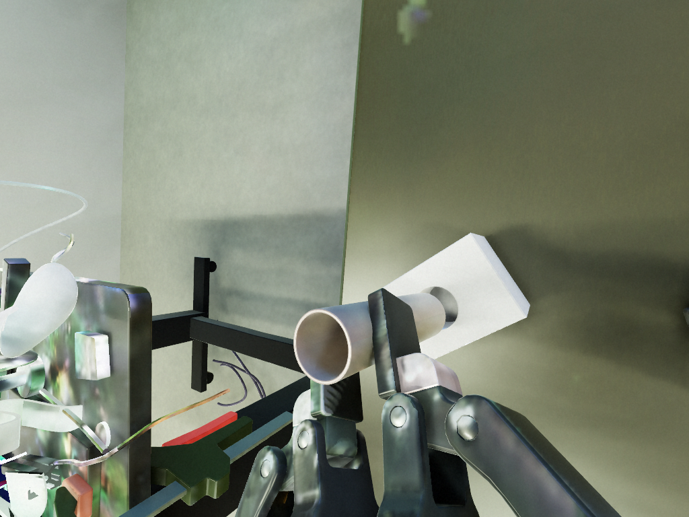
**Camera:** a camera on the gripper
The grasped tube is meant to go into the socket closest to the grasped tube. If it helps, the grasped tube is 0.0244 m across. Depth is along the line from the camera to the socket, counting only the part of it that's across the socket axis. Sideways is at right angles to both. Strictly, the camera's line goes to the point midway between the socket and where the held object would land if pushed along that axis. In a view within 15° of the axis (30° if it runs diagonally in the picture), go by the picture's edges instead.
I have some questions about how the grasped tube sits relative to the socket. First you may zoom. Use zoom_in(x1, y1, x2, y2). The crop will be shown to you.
zoom_in(340, 230, 500, 390)
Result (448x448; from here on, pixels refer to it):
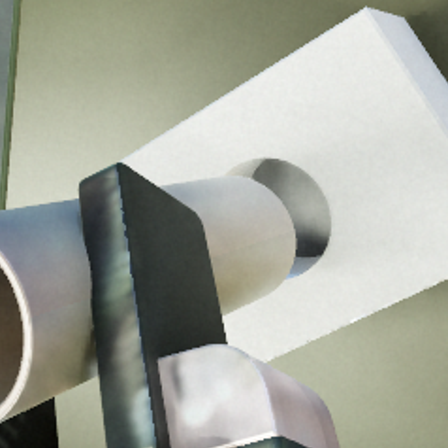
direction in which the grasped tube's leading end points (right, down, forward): [0.58, 0.03, 0.82]
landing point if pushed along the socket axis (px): (261, 224)
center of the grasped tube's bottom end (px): (234, 238)
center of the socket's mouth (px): (268, 218)

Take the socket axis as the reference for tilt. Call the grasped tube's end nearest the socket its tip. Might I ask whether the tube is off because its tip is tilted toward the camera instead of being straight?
Yes

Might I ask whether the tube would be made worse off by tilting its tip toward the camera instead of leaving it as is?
Yes

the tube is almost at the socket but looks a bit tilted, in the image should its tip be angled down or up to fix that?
its tip should be angled up.

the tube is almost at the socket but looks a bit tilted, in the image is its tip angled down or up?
its tip is angled down.
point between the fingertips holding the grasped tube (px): (59, 234)
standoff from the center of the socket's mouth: 18 mm
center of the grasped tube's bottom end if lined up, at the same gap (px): (241, 232)
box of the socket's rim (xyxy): [209, 157, 331, 280]

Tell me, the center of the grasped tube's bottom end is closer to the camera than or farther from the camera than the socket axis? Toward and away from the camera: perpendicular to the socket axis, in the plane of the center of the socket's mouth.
farther

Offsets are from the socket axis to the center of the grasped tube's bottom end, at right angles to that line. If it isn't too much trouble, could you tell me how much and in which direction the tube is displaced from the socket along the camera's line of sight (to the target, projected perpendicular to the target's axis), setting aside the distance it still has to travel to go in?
2 mm away from the camera
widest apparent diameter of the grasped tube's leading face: 129 px
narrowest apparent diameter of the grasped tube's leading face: 116 px
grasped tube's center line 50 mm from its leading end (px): (109, 276)
